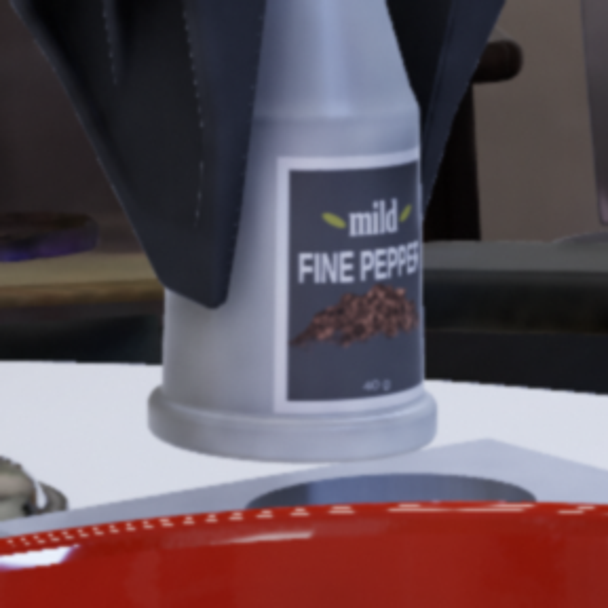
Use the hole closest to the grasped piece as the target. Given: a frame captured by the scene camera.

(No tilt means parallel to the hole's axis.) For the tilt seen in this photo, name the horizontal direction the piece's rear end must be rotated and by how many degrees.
Left, 4°
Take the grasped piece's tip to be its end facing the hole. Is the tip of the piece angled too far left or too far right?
Too far left
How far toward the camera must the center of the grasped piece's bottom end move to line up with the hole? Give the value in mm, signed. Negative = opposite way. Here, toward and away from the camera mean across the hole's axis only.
-11.1
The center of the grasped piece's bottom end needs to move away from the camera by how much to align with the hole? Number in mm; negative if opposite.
+11.1
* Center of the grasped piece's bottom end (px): (292, 434)
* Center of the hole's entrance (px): (390, 505)
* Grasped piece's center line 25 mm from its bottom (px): (295, 277)
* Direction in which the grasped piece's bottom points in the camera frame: [-0.03, 0.99, 0.17]
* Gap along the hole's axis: 14.7 mm
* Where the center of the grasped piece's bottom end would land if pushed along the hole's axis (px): (296, 525)
